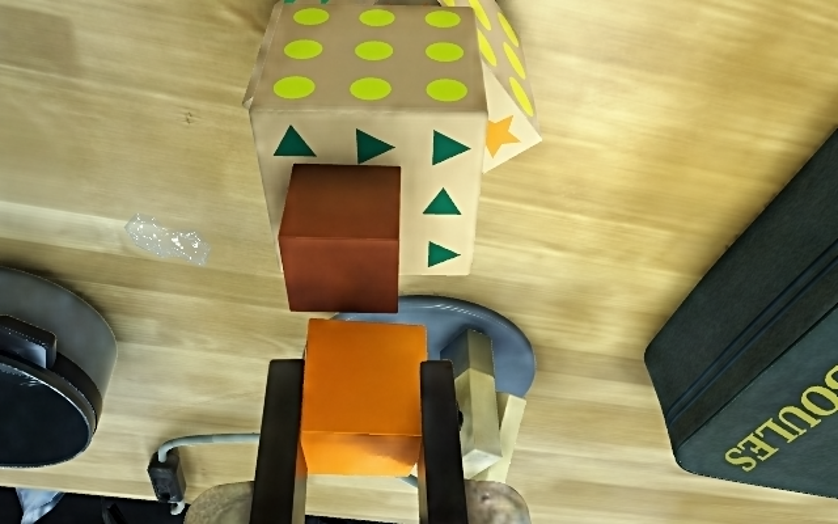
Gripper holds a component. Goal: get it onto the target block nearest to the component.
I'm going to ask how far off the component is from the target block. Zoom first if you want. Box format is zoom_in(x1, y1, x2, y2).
zoom_in(150, 180, 490, 520)
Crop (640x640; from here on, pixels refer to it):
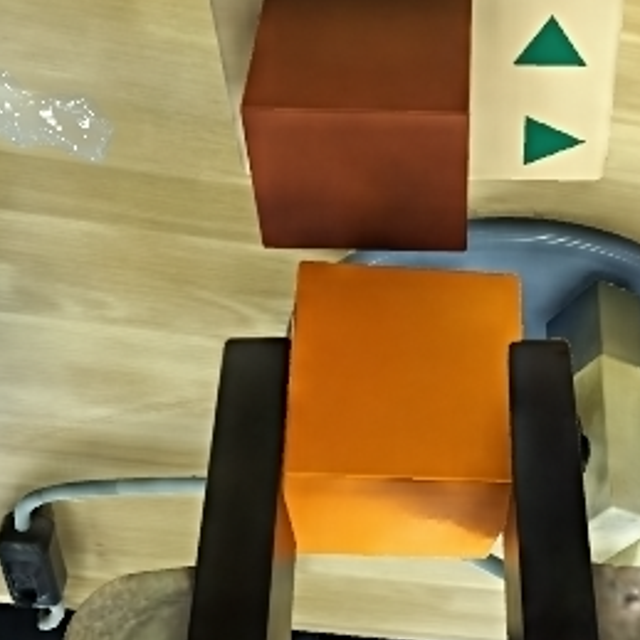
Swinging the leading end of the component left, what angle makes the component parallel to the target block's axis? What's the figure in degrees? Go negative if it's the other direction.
-3
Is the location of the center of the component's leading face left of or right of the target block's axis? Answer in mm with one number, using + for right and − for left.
6.0
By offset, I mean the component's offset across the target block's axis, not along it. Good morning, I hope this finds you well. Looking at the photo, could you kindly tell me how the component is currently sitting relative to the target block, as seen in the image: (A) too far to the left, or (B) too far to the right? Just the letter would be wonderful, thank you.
B
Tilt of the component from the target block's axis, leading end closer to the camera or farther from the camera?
closer
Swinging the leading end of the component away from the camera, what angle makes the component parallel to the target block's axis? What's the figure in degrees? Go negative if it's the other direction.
8
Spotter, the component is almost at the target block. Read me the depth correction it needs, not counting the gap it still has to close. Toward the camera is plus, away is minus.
+14.1 mm
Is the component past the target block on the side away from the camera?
Yes
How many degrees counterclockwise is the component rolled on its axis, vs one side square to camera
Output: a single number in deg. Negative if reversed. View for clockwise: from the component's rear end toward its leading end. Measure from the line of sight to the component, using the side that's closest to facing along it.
-6
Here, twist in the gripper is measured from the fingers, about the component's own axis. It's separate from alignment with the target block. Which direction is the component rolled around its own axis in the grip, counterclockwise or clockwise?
clockwise
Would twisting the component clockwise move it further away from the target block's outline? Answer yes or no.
Yes
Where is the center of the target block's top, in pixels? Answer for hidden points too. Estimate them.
[359, 186]
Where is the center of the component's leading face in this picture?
[398, 317]
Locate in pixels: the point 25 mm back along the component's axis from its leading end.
[394, 518]
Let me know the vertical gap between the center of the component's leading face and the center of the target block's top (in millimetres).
8.3 mm
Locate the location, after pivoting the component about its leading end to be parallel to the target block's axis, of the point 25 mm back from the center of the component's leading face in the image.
[384, 504]
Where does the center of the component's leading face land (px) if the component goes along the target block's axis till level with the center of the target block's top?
[402, 264]
